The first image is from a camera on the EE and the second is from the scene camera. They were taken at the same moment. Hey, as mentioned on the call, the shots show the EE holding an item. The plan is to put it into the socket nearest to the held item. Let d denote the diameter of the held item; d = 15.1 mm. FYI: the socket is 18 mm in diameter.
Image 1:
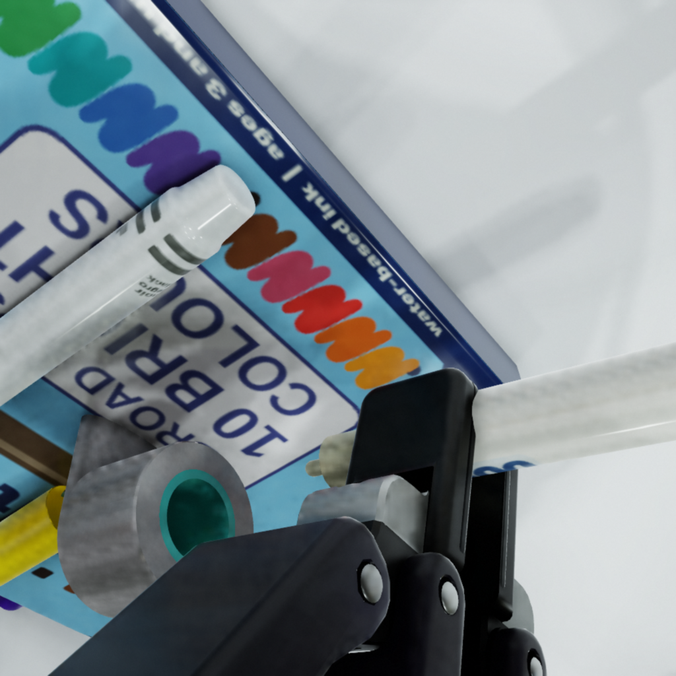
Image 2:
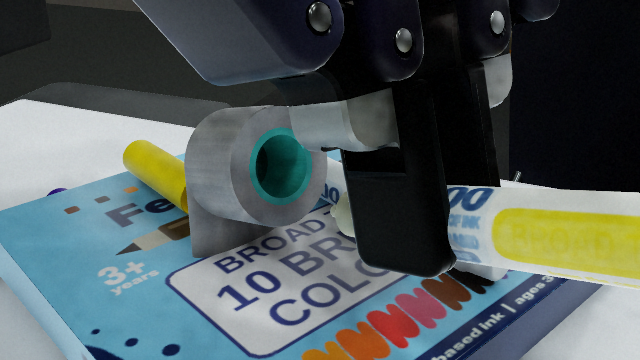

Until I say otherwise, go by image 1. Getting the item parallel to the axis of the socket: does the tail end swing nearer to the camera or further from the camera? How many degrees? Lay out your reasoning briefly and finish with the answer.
If it were straight, the item would be seen about 53° from end-on
It's seen about 52° from end-on
Its tail end leans 53 - 52 = 1° nearer to the camera, so its leading end points further from the camera
=> Further, 1 deg

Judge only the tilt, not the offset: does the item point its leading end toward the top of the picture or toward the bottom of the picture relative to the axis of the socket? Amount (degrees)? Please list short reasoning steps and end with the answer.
Leading end at (306, 469)
50 mm back along its center line: (529, 422)
If it were straight, that would be at (527, 411)
The difference has a component of 11.0 px toward the bottom of the picture
At about 5.8 px/mm, that's 11.0 / 5.8 = 1.9 mm
Its tail end leans asin(1.9 / 50) = 2° that way, so its leading end points toward the top of the picture
=> Up, 2 deg

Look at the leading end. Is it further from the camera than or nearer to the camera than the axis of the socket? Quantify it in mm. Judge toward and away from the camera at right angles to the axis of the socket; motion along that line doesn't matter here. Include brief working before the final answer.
Image 1: leading end at (306, 469), socket at (199, 520)
Image 2: leading end at (332, 210), socket at (282, 166)
Let g be the gap along the axis, d the offset away from image 1's camera, and s the offset downward in image 1
s ≈ -4.6 mm
In image 1 it looks 23.6 mm out along the axis: 0.7 g + 0.71 d + 0.01 s = 23.6
In image 2 it looks 13.4 mm out along the axis: 0.6 g - 0.44 d - 0.67 s = 13.4
Solving: g = 24.2 mm, d = 9.5 mm
=> Further, 9.5 mm

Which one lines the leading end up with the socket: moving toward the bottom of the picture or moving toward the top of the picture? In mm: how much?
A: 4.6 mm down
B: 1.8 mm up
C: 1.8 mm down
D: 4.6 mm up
A
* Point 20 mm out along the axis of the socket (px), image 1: (269, 503)
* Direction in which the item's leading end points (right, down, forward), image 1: [-0.79, 0.26, 0.55]
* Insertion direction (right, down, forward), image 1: [-0.79, 0.29, 0.54]
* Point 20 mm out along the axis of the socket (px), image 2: (328, 169)
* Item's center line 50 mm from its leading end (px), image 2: (503, 227)
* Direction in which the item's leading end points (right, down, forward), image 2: [-0.63, -0.02, 0.78]
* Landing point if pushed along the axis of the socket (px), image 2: (276, 202)
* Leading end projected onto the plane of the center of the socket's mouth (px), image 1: (223, 491)

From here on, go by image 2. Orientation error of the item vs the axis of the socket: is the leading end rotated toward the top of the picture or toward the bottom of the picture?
Down

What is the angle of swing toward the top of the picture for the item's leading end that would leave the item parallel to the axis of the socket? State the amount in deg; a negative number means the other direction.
+2
